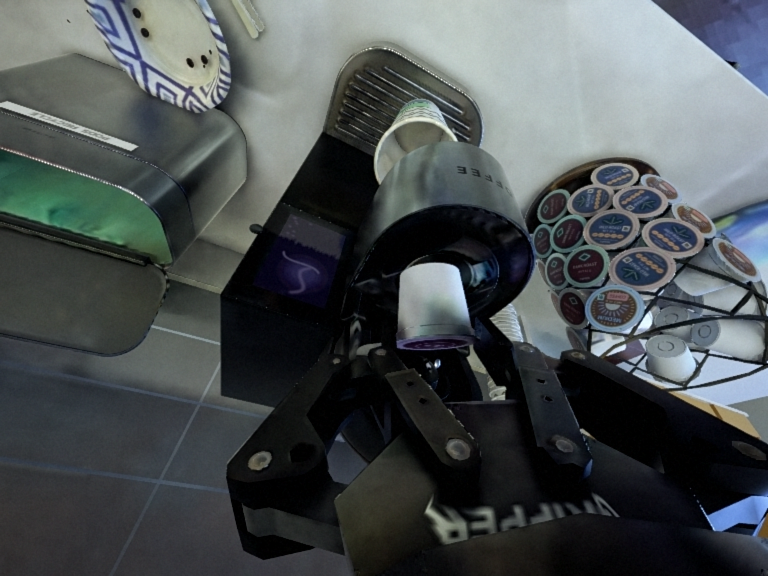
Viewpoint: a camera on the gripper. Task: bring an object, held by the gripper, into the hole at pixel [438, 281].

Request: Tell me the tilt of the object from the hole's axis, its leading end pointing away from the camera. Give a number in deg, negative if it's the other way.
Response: -22
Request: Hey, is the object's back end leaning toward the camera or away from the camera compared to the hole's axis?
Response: Away
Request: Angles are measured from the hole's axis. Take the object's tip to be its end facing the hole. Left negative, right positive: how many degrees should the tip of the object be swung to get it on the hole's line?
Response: 3°
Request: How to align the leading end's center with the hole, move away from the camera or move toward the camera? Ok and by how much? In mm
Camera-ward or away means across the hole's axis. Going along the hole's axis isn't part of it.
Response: Away, 27.0 mm
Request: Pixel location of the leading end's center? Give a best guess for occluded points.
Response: [429, 274]
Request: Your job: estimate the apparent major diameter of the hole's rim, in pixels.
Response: 75 px
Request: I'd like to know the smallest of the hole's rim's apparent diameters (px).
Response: 50 px
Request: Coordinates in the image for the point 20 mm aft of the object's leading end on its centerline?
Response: [431, 304]
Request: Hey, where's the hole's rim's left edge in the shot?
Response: [401, 282]
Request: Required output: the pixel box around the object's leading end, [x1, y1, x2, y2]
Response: [400, 261, 459, 284]
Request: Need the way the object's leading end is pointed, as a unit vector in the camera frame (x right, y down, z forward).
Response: [-0.03, -0.94, 0.34]
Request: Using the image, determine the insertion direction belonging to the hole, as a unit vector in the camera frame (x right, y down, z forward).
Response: [0.09, -0.75, 0.66]
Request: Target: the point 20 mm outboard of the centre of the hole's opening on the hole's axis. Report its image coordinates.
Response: [439, 302]
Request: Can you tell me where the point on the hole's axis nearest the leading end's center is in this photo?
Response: [439, 300]
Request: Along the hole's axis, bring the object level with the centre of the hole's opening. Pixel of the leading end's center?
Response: [428, 254]
